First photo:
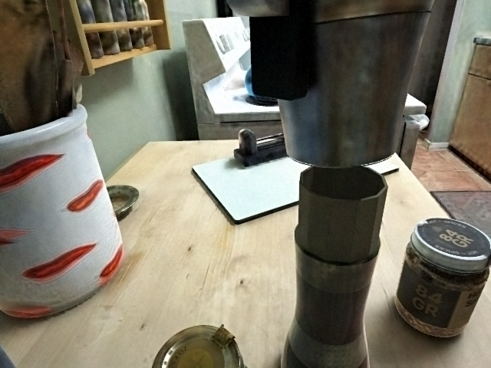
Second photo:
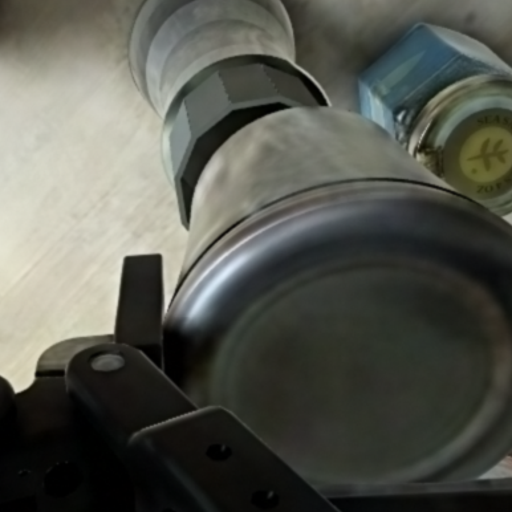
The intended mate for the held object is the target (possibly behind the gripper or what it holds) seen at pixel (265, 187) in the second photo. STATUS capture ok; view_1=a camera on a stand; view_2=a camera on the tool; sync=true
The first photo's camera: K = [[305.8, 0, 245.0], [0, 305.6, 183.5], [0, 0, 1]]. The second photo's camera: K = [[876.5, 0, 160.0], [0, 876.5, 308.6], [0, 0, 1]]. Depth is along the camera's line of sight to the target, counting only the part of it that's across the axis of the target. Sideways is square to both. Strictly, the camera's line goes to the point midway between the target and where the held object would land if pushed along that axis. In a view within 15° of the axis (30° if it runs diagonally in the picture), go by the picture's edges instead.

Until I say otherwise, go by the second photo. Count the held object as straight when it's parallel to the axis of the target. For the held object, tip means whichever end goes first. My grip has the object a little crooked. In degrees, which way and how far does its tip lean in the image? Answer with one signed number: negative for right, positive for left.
-3.0°
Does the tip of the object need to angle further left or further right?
Further left
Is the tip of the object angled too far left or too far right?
Too far right
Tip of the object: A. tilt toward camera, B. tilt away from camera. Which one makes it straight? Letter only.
B
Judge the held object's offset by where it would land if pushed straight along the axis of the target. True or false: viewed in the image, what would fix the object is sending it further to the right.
False
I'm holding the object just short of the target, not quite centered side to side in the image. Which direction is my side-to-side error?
Rightward.
